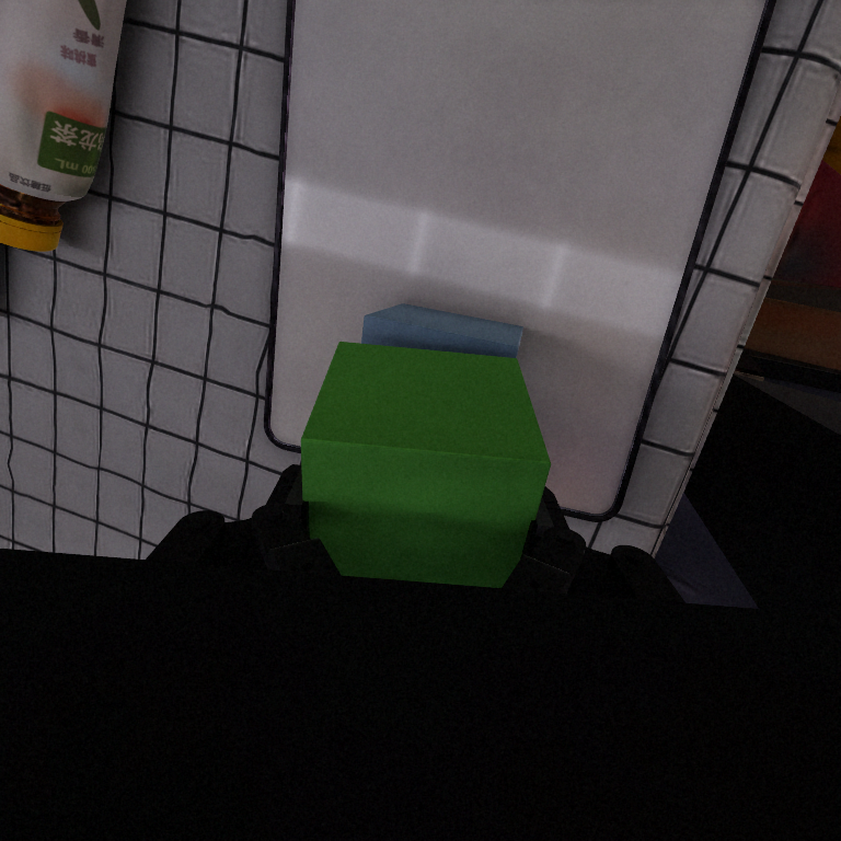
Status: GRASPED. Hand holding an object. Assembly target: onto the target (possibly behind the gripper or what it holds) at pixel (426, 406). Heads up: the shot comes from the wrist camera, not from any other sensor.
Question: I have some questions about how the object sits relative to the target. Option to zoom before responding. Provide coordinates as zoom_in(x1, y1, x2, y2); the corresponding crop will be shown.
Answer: zoom_in(260, 210, 640, 590)
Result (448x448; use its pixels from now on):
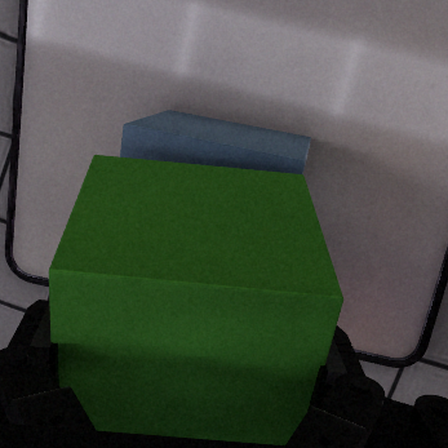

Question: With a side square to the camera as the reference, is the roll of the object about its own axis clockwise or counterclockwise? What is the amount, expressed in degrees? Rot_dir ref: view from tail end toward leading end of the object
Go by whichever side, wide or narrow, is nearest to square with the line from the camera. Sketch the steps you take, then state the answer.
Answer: Across its leading end, its midline runs from [92, 242] to [286, 259]
Square to the camera, that would run from [92, 247] to [287, 254]
So it's rolled about 3° clockwise
Answer: Clockwise, 3°

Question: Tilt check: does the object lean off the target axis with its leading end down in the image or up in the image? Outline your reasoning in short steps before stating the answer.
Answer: Leading end at [190, 250]
50 mm back along its center line: [186, 339]
If it were straight, that would be at [154, 301]
The difference has a component of 39.1 px down in the image
At about 3.13 px/mm, that's 39.1 / 3.13 = 12.5 mm
Its tail end leans asin(12.5 / 50) = 14° that way, so its leading end points up in the image
Answer: Up

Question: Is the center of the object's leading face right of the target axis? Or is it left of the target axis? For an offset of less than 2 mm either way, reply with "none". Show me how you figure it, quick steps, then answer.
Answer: Leading end at [190, 250], target at [196, 230]
Gap along the axis ≈ 15.0 mm
Pushed straight on, it lands at [198, 239]
Its miss has a component of 1.1 px right
Scale that way ≈ 2.52 px/mm
Offset = 1.1 / 2.52 = 0.4 mm
Answer: none

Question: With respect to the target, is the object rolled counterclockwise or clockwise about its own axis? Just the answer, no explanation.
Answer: Counterclockwise

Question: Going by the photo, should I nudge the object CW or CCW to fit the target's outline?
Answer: Nudge it 3° CW.

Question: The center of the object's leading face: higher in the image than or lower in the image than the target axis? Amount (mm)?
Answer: Lower, 3.5 mm

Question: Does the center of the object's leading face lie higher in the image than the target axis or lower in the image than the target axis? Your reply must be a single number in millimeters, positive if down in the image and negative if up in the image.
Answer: 3.5

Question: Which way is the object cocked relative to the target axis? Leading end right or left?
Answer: Left

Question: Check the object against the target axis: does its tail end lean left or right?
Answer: Right

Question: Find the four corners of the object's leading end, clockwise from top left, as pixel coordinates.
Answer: [93, 153], [304, 173], [270, 333], [92, 317]

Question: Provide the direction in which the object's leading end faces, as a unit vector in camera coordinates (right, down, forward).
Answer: [0.02, -0.52, 0.85]

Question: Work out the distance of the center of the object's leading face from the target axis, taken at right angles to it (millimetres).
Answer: 3.6 mm
